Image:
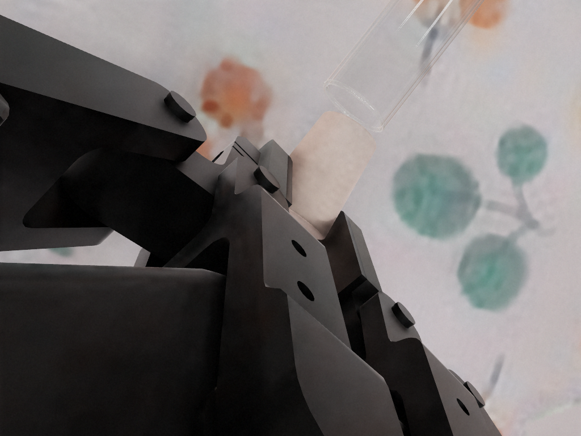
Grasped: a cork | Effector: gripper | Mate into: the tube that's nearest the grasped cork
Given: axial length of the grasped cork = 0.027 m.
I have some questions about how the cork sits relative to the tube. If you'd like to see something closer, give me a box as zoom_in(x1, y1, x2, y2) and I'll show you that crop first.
zoom_in(240, 30, 450, 240)
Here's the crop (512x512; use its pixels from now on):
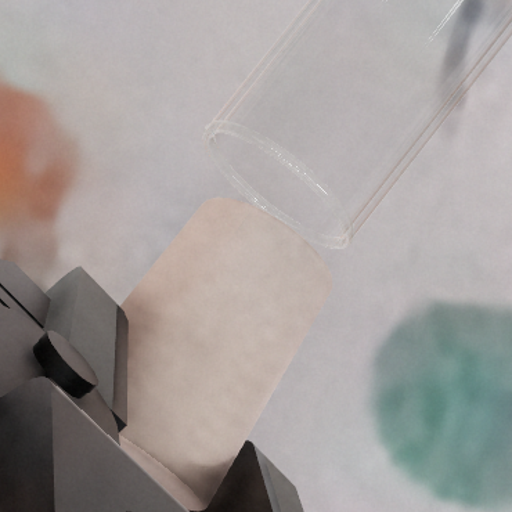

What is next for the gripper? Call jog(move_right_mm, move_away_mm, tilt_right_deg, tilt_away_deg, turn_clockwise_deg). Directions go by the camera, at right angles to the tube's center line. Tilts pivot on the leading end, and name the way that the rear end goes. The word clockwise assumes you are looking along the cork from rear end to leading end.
jog(-3.0, 4.3, -4, 6, 0)

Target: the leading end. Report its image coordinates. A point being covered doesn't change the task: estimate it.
[268, 244]

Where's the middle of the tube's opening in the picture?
[274, 190]

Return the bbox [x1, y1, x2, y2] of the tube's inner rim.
[209, 135, 340, 242]

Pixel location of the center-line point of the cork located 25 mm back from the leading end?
[133, 442]

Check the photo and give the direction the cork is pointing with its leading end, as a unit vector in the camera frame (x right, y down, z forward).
[0.56, -0.81, 0.16]

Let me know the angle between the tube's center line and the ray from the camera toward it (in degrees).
74°

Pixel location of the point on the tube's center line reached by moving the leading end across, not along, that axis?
[239, 234]

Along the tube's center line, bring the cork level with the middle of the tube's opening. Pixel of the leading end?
[304, 199]

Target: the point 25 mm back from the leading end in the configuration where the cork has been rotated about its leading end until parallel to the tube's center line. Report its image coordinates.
[118, 435]
